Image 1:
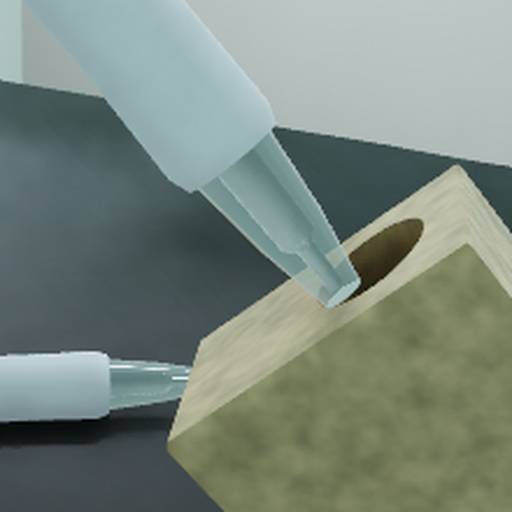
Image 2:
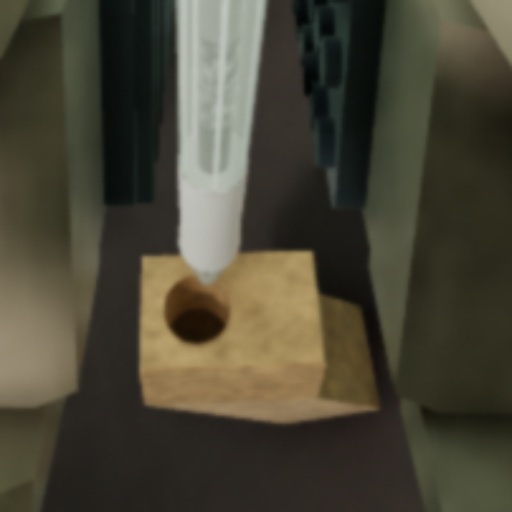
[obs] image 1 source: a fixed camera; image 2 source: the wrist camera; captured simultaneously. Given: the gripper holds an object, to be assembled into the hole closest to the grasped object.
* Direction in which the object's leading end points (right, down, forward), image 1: [0.61, 0.75, 0.25]

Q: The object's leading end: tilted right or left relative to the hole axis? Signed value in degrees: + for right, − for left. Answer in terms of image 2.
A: -1
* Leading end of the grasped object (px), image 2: [207, 274]

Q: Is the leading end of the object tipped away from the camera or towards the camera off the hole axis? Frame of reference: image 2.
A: Away

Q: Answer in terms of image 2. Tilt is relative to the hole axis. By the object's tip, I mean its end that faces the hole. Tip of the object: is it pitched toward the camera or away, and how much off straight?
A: Away, 4°
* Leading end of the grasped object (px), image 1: [343, 293]
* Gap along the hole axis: 1.0 mm
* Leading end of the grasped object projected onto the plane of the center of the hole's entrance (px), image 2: [207, 276]
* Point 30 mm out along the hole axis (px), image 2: [196, 244]
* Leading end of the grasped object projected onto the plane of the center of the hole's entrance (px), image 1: [349, 300]

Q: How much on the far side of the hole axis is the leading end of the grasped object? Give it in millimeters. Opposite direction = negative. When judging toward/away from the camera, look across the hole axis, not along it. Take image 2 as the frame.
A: 6.5
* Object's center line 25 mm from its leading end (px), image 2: [209, 229]
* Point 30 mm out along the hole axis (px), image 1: [178, 25]
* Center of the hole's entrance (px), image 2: [197, 308]
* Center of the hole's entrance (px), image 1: [369, 262]

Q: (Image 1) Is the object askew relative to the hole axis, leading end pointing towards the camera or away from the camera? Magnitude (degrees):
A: 4° towards

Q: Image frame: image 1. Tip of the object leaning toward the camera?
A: Yes
